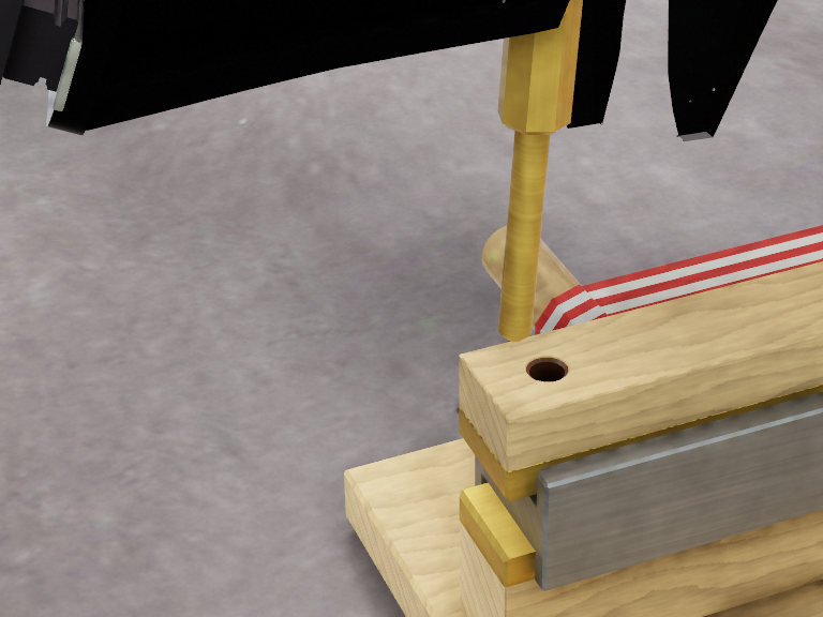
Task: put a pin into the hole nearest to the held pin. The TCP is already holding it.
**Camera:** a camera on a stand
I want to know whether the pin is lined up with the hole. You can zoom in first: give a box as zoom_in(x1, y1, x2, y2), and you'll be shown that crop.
zoom_in(370, 160, 650, 440)
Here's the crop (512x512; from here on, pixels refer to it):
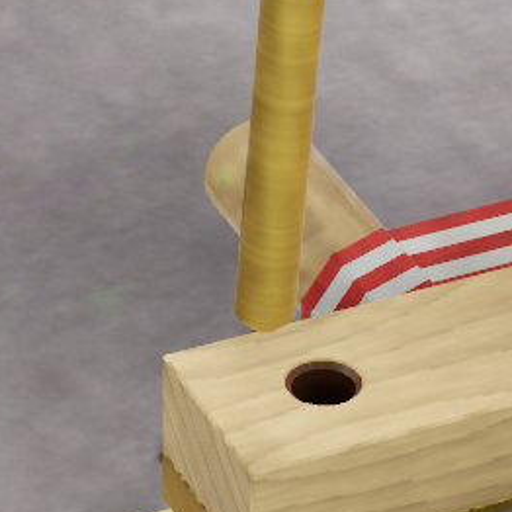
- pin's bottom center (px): x=263, y=324
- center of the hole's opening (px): x=323, y=381
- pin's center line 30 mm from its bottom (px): x=288, y=49
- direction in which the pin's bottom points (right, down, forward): [-0.05, 0.86, 0.51]
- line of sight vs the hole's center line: 54 deg
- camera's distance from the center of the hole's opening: 35.4 cm
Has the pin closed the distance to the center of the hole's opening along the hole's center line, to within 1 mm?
no
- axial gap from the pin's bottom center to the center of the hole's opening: 10.8 mm
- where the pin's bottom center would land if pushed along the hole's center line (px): x=262, y=413
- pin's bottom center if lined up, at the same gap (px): x=326, y=292
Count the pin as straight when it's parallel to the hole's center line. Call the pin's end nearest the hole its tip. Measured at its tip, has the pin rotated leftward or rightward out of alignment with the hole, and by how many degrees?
Leftward, 4°
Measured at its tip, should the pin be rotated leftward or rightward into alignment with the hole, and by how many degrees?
Rightward, 4°
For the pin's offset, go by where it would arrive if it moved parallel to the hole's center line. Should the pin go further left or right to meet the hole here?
right
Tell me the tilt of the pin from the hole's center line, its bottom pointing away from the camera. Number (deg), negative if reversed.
-4
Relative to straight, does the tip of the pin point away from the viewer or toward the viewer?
toward
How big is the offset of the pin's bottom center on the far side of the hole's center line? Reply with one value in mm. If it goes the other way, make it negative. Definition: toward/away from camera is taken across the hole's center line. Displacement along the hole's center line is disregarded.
-5.6
